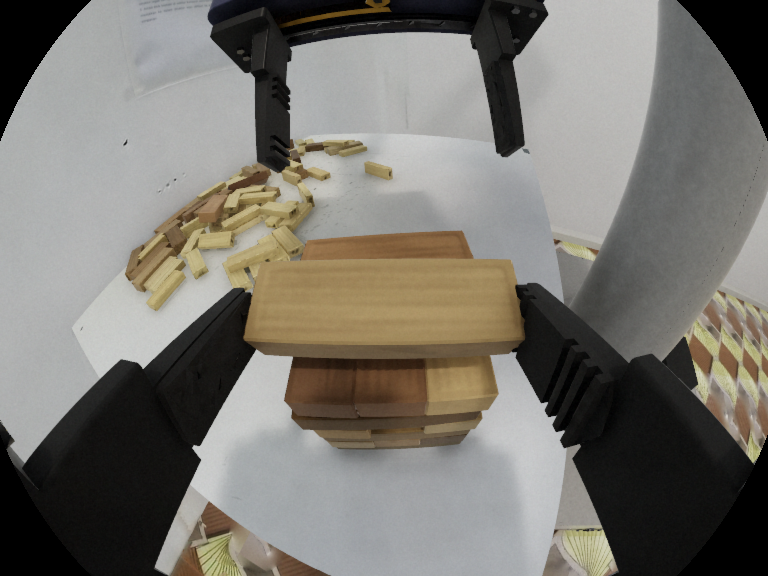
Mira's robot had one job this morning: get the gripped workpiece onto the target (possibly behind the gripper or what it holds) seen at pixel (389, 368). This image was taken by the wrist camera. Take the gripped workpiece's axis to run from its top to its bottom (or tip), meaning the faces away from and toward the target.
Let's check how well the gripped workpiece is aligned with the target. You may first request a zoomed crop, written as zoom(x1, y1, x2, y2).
zoom(160, 30, 610, 480)
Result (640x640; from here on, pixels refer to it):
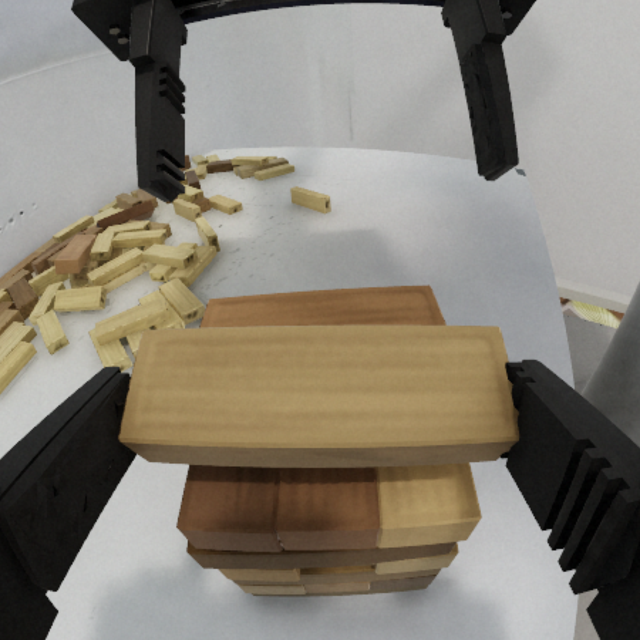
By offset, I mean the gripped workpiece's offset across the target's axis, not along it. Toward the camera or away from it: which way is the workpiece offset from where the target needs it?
Away
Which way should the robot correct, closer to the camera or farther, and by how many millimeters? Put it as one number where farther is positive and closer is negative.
-5 mm
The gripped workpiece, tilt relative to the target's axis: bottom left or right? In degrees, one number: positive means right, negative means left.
-1
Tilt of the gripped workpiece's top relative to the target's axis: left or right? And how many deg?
right, 1°
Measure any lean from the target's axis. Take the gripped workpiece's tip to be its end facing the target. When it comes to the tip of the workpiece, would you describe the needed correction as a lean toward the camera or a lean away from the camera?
Toward
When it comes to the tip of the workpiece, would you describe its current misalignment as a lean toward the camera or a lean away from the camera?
Away
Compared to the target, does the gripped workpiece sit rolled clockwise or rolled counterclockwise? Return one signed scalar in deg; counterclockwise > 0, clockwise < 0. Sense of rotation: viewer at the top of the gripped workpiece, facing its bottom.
-1
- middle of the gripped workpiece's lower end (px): (321, 411)
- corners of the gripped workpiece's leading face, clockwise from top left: (164, 362), (479, 359), (497, 461), (147, 462)
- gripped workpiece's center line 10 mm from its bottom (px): (319, 388)
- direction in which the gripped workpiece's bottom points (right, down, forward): [0.03, 0.48, 0.88]
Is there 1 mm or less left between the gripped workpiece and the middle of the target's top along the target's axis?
no
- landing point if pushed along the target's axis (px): (326, 464)
